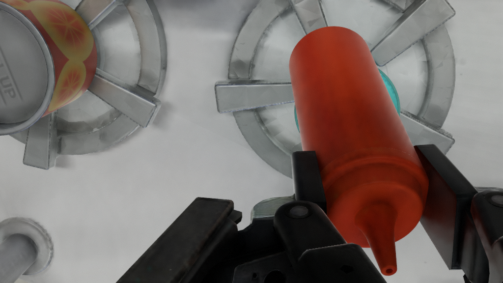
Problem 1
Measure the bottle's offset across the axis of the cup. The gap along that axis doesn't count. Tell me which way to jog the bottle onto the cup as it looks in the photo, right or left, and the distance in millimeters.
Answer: Right, 9 millimeters
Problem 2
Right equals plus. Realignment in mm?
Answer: 9 mm
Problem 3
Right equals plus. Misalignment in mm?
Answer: -9 mm
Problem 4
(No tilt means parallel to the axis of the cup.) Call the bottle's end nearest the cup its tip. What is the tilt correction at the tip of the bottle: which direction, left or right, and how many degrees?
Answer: Right, 7.2°
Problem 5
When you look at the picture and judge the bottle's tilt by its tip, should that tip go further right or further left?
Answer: The tip should go further right.
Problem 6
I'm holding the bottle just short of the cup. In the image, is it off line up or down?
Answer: up
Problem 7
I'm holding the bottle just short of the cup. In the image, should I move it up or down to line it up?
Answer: down
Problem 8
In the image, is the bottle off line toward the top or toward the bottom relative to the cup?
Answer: Toward the top
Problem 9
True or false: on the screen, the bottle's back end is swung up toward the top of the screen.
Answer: False
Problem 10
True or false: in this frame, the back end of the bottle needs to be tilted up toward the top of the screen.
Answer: True
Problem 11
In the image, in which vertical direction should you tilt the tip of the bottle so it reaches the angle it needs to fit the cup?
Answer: Down
